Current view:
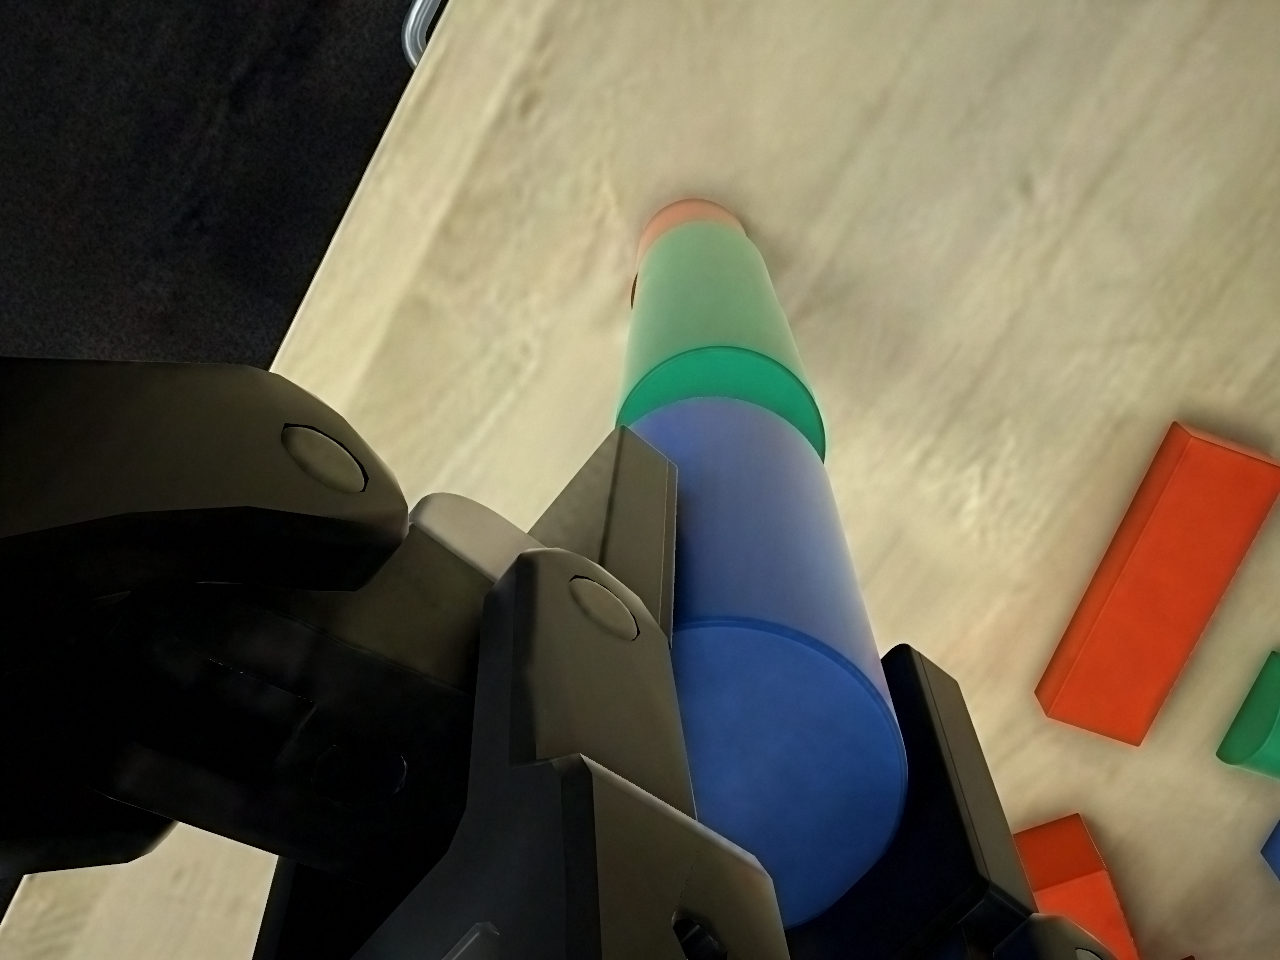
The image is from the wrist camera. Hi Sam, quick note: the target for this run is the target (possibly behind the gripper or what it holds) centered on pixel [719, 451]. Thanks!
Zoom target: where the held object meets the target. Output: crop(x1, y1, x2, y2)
crop(440, 300, 1100, 960)
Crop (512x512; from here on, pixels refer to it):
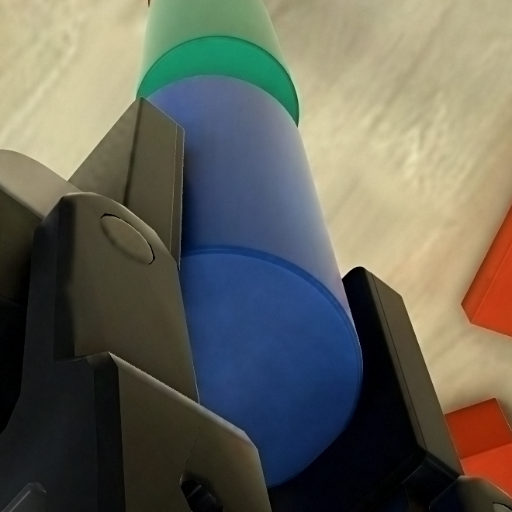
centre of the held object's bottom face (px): [210, 164]
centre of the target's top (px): [216, 117]
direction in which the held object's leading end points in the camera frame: [0.04, -0.34, 0.94]
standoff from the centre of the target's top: 23.9 mm
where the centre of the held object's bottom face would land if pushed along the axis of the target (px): [206, 115]
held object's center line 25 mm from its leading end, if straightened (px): [214, 233]
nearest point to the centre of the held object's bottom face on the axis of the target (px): [221, 166]

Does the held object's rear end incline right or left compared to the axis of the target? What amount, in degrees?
1° left

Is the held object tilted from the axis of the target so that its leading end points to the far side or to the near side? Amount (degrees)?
0°

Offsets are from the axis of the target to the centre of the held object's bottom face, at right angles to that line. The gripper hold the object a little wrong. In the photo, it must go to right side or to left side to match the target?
Right side

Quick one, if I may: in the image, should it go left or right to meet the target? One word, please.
right

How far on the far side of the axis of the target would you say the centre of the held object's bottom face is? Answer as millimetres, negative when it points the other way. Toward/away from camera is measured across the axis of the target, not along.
-0.5

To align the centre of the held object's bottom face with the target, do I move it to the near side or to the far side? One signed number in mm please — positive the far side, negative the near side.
0.5
